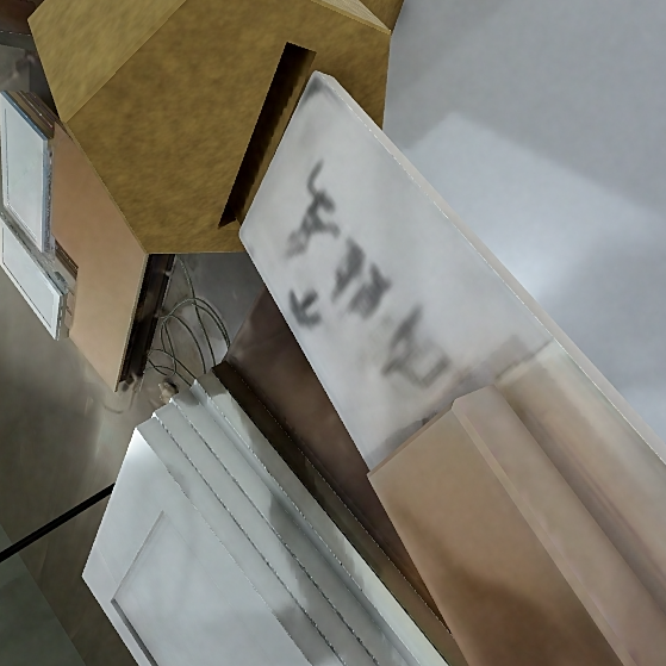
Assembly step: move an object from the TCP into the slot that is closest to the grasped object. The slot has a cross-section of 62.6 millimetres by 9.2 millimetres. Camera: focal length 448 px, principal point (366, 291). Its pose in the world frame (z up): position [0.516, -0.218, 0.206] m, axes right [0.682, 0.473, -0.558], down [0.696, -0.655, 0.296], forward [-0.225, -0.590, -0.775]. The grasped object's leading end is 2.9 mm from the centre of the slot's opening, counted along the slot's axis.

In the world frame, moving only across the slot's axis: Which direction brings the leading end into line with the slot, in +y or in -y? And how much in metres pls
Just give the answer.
+y, 0.0008 m
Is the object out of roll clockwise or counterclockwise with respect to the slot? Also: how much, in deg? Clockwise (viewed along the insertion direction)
Clockwise, 3°
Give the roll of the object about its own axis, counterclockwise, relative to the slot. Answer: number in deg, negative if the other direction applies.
-3
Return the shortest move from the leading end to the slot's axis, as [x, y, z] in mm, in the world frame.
[-1.5, 0.8, 4.8]
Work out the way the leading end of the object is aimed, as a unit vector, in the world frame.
[-0.96, -0.01, -0.28]
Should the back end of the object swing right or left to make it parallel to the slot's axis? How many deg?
Left, 1°
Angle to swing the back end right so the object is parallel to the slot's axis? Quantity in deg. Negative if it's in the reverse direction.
-1
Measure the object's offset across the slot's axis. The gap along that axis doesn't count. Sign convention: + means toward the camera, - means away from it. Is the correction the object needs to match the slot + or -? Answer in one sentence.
The correction is +.
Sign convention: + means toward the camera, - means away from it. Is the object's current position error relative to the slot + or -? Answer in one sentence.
The error is -.
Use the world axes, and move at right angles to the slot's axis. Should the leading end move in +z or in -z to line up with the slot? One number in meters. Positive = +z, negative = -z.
+0.0048
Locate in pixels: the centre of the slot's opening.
(260, 151)
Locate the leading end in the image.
(278, 161)
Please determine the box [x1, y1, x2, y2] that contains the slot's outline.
[216, 41, 316, 229]
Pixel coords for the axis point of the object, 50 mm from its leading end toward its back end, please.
(362, 284)
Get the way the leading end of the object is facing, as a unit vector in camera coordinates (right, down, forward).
[-0.50, -0.74, 0.44]
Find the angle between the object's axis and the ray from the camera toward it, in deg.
45°
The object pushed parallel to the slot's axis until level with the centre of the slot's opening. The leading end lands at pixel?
(274, 155)
